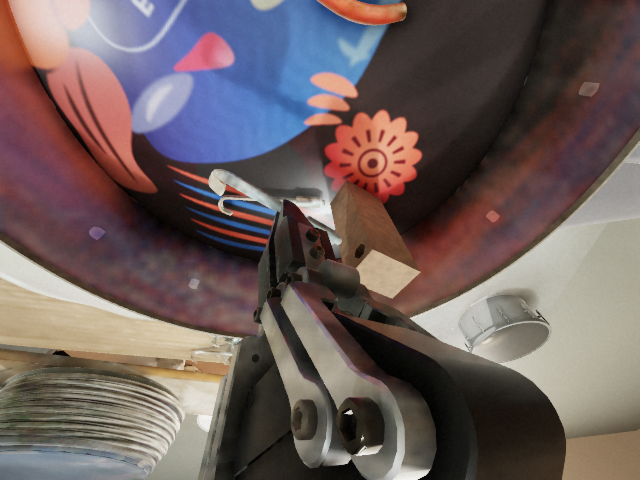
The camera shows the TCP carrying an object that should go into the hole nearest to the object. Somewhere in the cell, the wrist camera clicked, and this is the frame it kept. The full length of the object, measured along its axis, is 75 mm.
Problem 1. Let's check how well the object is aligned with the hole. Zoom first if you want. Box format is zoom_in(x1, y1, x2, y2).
zoom_in(300, 220, 400, 320)
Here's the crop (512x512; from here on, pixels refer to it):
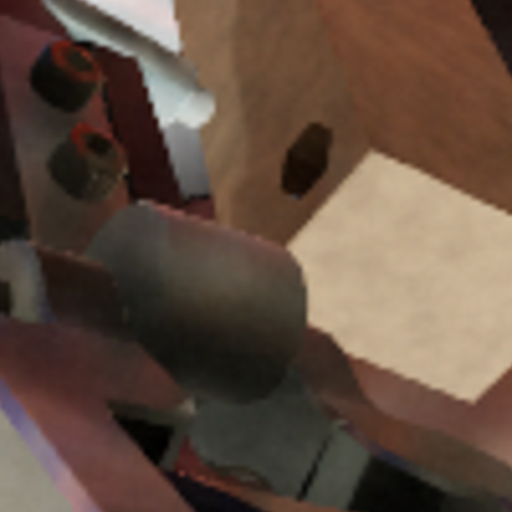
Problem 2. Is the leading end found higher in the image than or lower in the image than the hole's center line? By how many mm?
0.3 mm higher
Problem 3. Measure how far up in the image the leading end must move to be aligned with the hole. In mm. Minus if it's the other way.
-0.3
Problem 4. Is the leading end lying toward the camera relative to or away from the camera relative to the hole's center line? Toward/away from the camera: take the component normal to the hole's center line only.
Away
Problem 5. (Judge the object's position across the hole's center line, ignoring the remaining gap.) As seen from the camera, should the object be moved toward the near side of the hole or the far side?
near
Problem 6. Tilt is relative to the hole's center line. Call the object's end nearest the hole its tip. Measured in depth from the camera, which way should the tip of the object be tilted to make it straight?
Away from the camera
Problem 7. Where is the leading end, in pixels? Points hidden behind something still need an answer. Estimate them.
(208, 112)
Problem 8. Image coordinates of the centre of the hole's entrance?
(305, 160)
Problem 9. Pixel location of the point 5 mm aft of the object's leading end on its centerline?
(170, 90)
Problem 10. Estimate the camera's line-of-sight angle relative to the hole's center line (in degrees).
60
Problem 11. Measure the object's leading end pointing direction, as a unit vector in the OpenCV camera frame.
[0.85, 0.47, 0.22]
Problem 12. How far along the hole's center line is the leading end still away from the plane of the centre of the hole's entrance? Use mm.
10.2 mm
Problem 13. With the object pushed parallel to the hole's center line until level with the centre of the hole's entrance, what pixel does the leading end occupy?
(282, 146)
